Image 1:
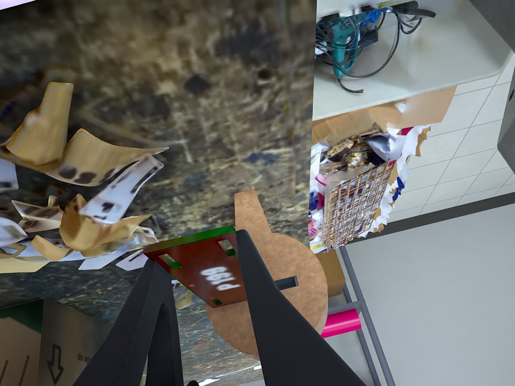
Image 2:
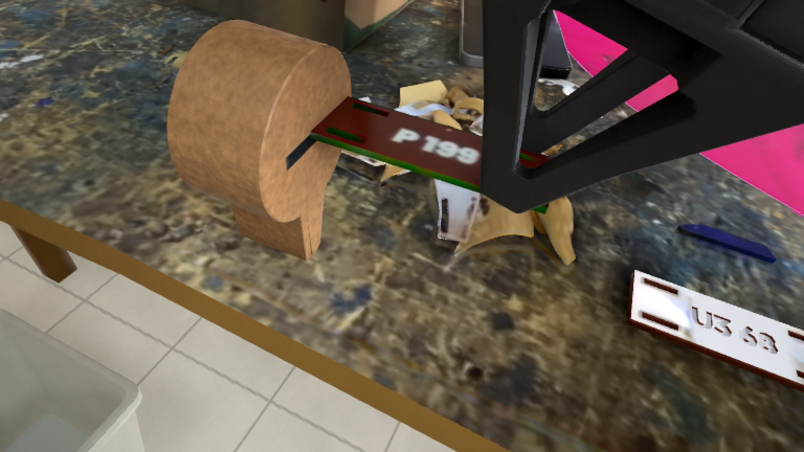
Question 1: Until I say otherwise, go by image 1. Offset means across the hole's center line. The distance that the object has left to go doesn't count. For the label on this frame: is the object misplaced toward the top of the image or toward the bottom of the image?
Bottom
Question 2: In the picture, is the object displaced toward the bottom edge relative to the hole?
Yes
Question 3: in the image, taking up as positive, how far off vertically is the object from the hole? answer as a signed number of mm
-4.6 mm
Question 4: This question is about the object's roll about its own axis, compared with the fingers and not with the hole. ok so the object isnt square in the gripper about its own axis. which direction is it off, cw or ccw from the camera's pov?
cw
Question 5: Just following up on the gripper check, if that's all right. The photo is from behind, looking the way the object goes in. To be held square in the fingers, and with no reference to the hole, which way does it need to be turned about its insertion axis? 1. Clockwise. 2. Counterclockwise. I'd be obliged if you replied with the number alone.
2
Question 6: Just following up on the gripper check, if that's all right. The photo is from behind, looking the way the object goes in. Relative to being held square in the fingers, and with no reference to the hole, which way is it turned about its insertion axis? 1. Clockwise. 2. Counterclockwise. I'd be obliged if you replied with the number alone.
1
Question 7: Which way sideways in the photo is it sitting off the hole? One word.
left
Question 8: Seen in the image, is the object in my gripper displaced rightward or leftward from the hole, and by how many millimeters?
Leftward, 11.7 mm
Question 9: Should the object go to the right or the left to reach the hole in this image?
The right
